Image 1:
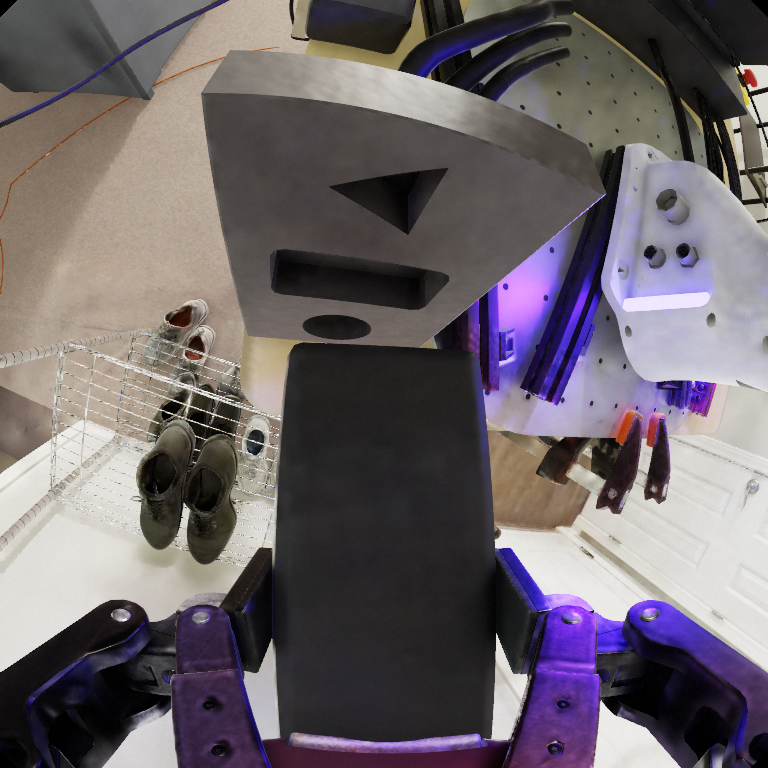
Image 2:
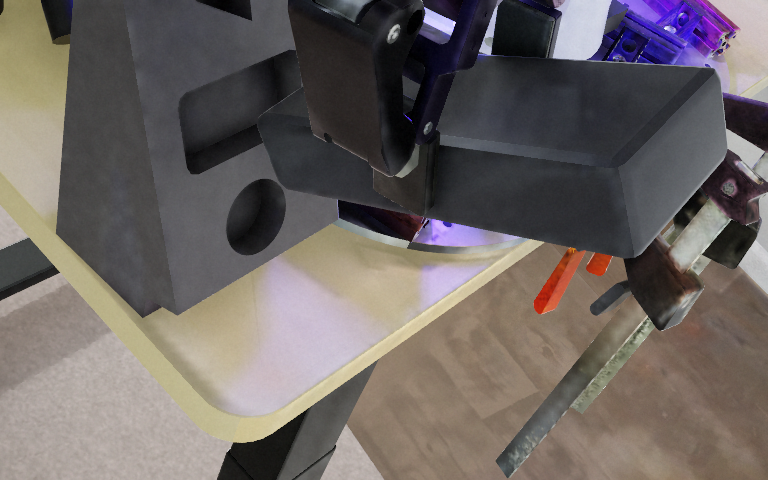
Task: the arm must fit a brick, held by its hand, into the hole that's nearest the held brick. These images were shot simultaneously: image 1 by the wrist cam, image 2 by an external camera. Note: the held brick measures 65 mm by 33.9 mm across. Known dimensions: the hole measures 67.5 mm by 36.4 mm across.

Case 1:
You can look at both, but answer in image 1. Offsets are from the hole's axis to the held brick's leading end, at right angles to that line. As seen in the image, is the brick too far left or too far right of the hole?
Too far right
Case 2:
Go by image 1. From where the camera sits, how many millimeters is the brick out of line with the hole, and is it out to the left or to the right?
11.1 mm, to the right
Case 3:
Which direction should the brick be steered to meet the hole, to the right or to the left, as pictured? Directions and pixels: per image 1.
It should be steered to the left.
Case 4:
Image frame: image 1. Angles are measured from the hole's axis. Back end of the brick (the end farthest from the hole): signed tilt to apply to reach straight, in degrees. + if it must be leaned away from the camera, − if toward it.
11°
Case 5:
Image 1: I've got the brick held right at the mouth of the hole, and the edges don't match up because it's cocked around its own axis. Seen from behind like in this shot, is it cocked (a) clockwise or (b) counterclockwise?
b
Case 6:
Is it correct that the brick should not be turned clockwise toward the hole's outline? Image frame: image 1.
No
